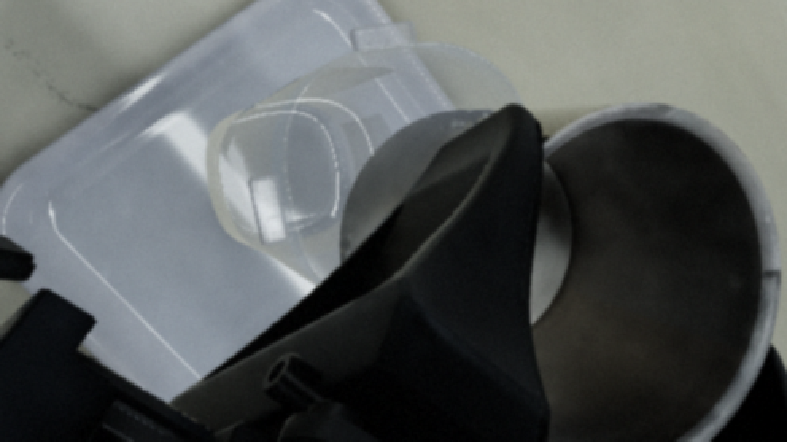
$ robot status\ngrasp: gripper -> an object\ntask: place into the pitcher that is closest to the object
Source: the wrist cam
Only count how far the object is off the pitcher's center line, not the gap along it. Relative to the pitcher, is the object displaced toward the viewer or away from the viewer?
Away from the viewer

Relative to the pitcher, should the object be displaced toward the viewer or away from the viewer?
Toward the viewer

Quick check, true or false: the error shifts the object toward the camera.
False

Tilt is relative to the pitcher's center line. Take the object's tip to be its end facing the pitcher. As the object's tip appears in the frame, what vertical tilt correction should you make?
Tip tilted down

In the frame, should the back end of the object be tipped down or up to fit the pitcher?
up

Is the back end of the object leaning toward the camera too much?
Yes

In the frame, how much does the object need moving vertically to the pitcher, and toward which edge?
16 mm, toward the top edge
